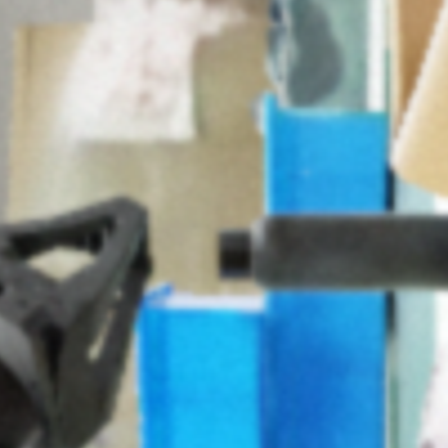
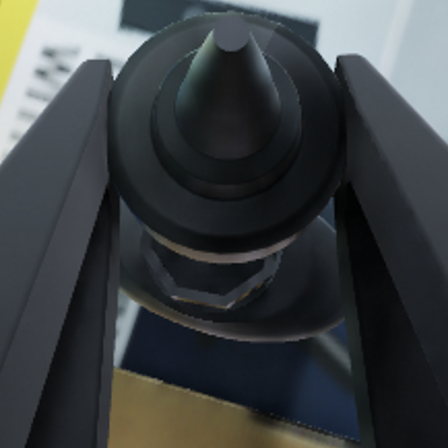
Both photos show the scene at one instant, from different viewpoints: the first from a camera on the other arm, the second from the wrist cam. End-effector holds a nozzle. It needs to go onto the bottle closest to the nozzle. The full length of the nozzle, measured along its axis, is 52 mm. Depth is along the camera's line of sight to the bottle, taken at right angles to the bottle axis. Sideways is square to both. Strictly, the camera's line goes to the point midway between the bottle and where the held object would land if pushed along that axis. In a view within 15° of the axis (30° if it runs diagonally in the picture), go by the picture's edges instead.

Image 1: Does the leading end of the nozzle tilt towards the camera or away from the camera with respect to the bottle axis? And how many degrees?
1° away

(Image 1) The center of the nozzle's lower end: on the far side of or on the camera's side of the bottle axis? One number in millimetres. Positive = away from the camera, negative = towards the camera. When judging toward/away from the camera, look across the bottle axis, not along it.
2.9
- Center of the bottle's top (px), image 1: (218, 254)
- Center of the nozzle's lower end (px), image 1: (147, 239)
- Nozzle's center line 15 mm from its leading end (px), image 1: (112, 239)
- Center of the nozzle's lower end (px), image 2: (226, 153)
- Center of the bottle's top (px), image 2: (211, 234)
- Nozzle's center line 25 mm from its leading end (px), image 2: (228, 110)
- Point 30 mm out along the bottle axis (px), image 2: (207, 208)
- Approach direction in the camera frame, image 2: [-0.04, 0.17, 0.98]
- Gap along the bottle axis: 30.2 mm
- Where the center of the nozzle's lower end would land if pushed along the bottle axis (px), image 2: (227, 189)
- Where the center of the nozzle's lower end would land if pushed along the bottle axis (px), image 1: (218, 238)

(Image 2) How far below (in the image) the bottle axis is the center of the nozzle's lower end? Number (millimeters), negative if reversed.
-6.5

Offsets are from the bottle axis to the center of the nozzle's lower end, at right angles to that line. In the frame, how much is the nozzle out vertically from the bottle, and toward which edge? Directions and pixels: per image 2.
6.5 mm, toward the top edge
